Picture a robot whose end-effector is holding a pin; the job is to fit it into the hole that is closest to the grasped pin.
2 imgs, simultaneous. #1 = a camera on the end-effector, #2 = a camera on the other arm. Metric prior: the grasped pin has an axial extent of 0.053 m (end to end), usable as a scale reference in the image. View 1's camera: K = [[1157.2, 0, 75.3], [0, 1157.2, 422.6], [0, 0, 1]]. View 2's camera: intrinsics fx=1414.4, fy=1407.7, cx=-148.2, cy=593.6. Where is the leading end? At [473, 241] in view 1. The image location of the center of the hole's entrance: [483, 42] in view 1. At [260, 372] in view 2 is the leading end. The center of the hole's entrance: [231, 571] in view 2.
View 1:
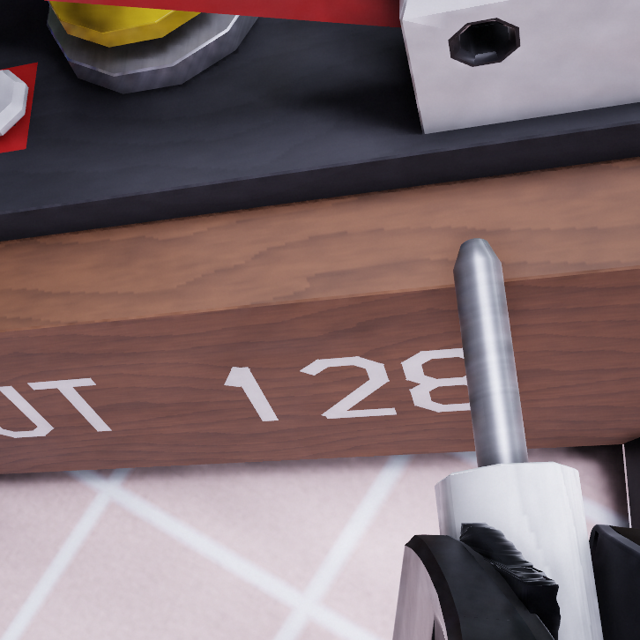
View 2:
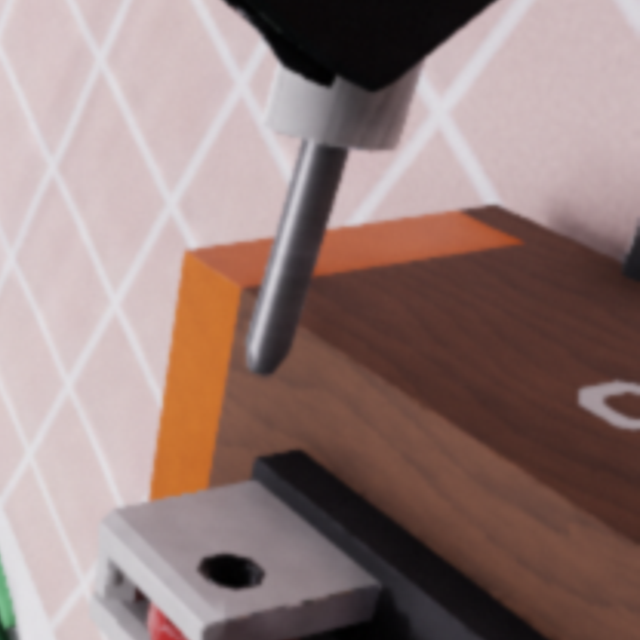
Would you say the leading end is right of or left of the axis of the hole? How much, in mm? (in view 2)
left, 1.0 mm
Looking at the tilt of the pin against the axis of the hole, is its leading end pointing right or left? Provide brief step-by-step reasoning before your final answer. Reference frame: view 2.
Leading end at [260, 372]
30 mm back along its center line: [339, 98]
If it were straight, that would be at [310, 104]
The difference has a component of 27.8 px right
At about 10.15 px/mm, that's 27.8 / 10.15 = 2.7 mm
Its back end leans asin(2.7 / 30) = 5° that way, so its leading end points left
=> left
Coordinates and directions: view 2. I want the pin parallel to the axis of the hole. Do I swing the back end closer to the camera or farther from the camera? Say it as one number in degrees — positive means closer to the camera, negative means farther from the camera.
9
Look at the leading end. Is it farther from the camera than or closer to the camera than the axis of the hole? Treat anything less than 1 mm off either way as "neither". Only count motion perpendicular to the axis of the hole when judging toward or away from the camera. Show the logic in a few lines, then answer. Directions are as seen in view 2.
View 2: leading end at [260, 372], hole at [231, 571]
View 1: leading end at [473, 241], hole at [483, 42]
Let g be the gap along the axis, d the offset away from view 2's camera, and s the offset to the right in view 2
s ≈ -1.0 mm
In view 2 it looks 22.9 mm out along the axis: 0.84 g + 0.54 d = 22.9
In view 1 it looks -2.0 mm across the axis (right is positive): 0.81 d - 0.59 s = -2.0
Solving: g = 29.3 mm, d = -3.2 mm
=> closer
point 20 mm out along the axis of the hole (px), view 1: [490, 182]
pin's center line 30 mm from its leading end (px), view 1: [509, 513]
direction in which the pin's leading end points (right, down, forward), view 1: [-0.03, -0.97, 0.25]
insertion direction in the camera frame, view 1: [0.10, -0.92, 0.38]
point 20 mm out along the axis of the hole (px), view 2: [258, 432]
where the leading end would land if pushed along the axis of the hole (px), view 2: [220, 583]
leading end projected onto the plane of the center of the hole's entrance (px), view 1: [465, 30]
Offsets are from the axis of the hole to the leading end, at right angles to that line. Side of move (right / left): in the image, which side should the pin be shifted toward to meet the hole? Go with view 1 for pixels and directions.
Right
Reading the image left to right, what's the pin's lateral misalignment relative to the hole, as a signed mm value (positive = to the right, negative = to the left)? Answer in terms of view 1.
-2.0 mm
